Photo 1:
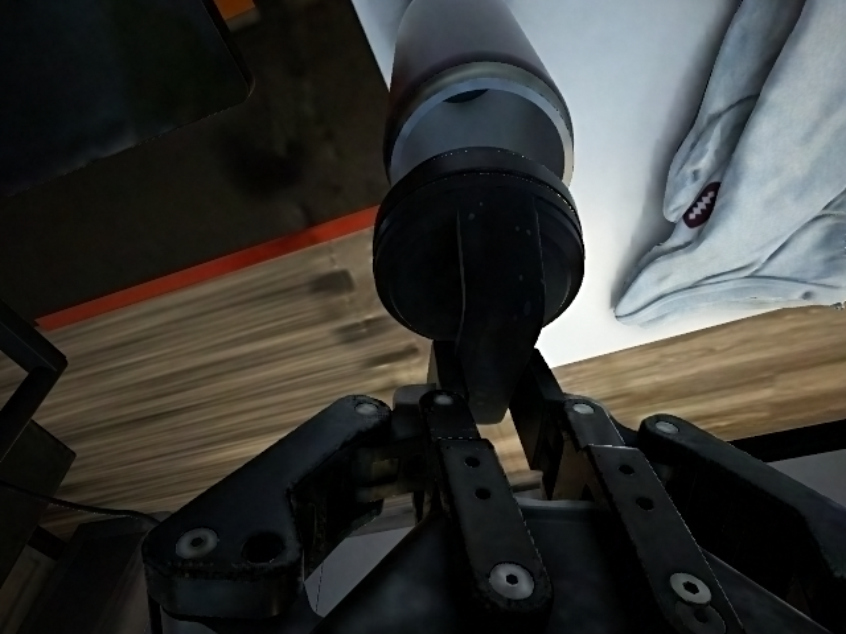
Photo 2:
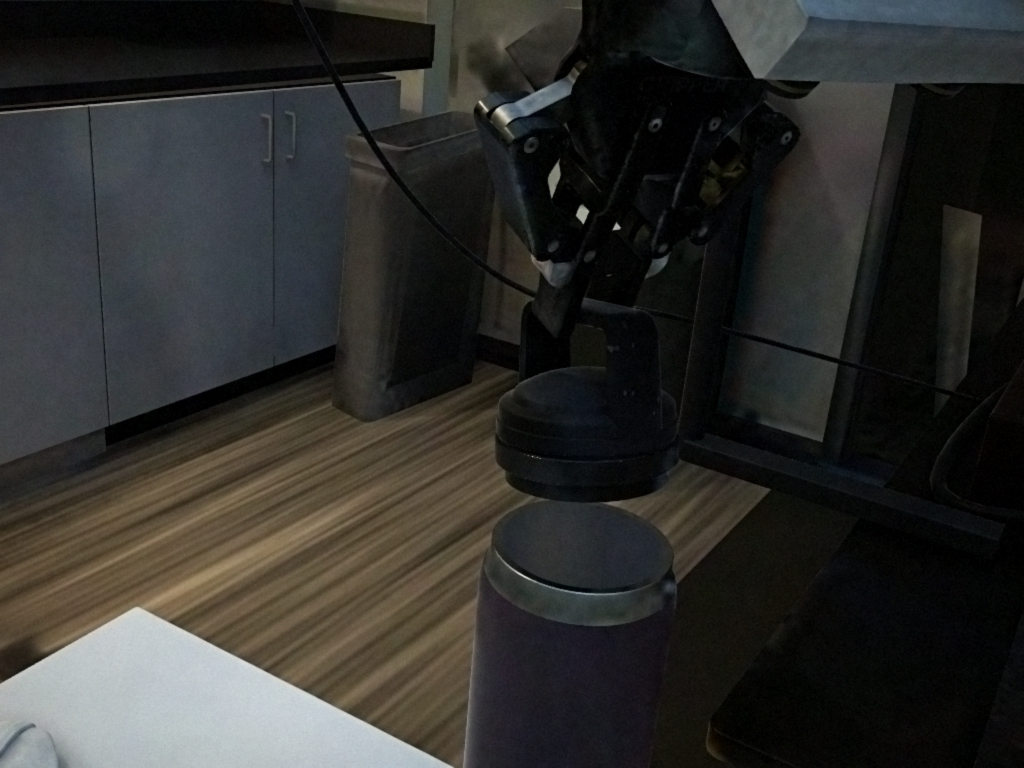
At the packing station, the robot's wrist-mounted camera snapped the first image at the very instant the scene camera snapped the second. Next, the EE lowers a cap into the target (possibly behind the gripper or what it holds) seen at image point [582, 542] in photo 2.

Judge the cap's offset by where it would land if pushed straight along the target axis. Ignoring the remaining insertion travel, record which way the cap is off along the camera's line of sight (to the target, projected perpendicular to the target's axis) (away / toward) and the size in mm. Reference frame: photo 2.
Away, 9 mm

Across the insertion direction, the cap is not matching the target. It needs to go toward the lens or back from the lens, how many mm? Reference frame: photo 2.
Toward the lens, 9 mm.

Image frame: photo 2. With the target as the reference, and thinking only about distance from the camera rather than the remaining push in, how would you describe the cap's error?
Further from the camera than the target

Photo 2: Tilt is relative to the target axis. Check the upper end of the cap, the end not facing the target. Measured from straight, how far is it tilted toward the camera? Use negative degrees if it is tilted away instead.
-8°

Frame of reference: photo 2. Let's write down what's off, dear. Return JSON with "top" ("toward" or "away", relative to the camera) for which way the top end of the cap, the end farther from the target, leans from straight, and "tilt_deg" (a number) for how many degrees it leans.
{"top": "away", "tilt_deg": 8}

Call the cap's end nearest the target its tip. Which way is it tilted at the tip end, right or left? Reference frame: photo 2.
right

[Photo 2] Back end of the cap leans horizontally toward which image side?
Left

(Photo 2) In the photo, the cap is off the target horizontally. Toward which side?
The left side
